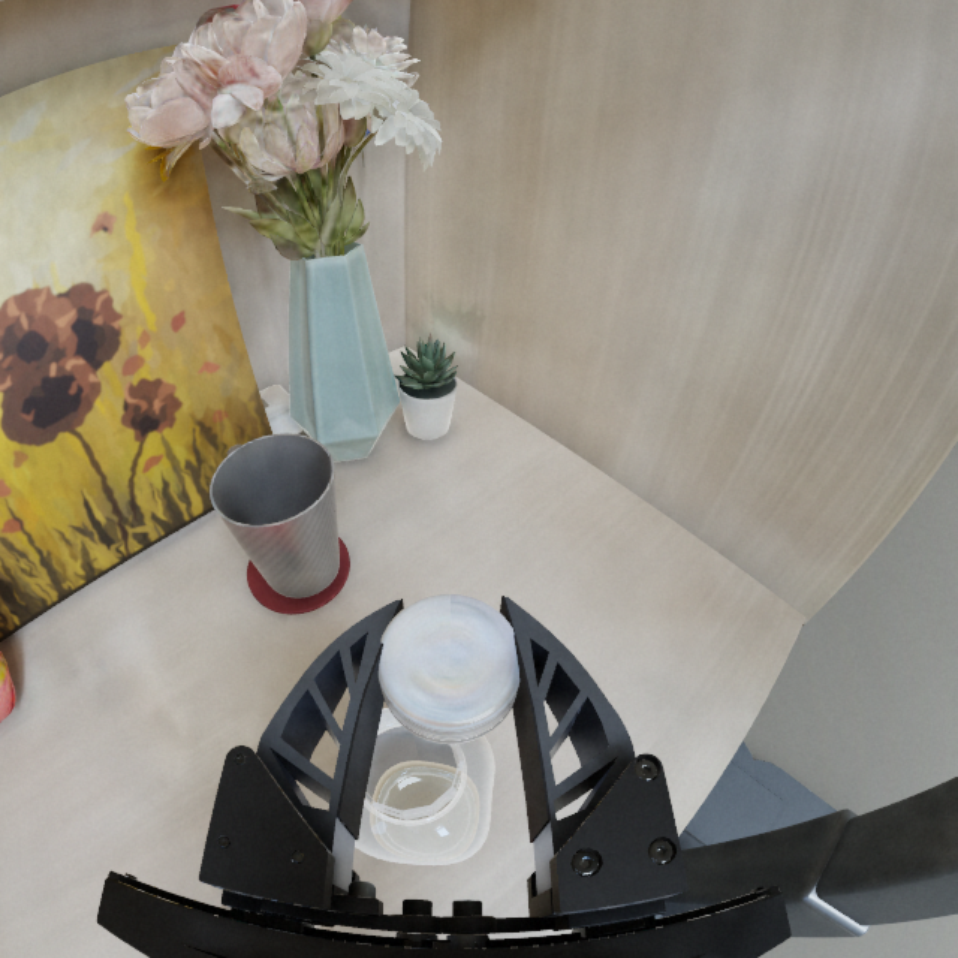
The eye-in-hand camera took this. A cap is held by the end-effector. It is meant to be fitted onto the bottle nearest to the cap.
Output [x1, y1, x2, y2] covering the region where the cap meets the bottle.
[300, 550, 640, 890]
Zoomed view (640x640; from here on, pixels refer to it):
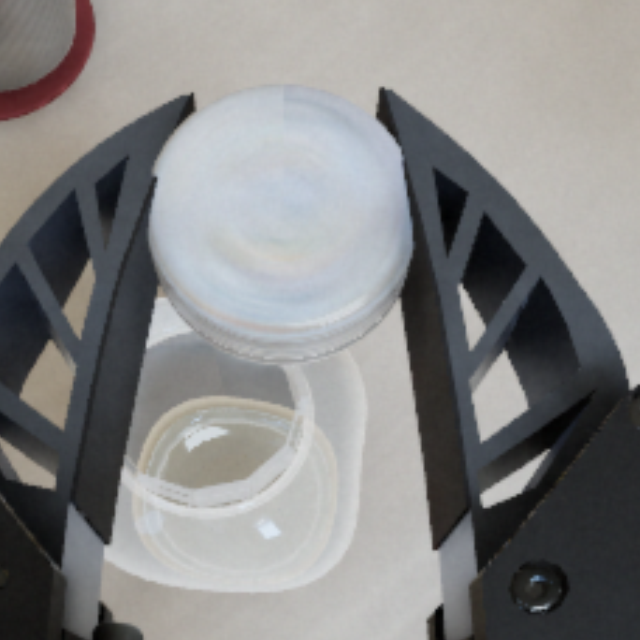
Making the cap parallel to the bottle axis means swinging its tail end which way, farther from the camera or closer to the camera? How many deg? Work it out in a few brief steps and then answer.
Lower end at [282, 240]
20 mm back along its center line: [281, 204]
If it were straight, that would be at [283, 189]
The difference has a component of 13.9 px closer to the camera
At about 6.41 px/mm, that's 13.9 / 6.41 = 2.2 mm
Its tail end leans asin(2.2 / 20) = 6° that way, so its lower end points farther from the camera
So: Farther, 6°
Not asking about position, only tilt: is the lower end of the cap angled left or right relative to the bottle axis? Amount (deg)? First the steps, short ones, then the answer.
Lower end at [282, 240]
20 mm back along its center line: [281, 204]
If it were straight, that would be at [283, 189]
The difference has a component of 3.6 px left
At about 7.13 px/mm, that's 3.6 / 7.13 = 0.5 mm
Its tail end leans asin(0.5 / 20) = 1° that way, so its lower end points right
So: Right, 1°
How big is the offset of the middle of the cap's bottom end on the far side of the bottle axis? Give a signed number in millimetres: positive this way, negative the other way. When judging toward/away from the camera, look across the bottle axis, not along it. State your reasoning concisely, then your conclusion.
Lower end at [282, 240], bottle at [196, 393]
Gap along the axis ≈ 10.7 mm
Pushed straight on, it lands at [281, 263]
Its miss has a component of 121.5 px farther from the camera
Scale that way ≈ 5.66 px/mm
Offset = 121.5 / 5.66 = 21.5 mm
So: 21.5
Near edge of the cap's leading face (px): [300, 365]
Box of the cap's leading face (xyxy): [154, 125, 410, 365]
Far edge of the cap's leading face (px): [266, 125]
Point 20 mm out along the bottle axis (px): [185, 364]
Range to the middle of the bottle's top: 15.4 cm
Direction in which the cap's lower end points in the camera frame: [-0.05, 0.62, 0.78]
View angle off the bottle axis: 13°
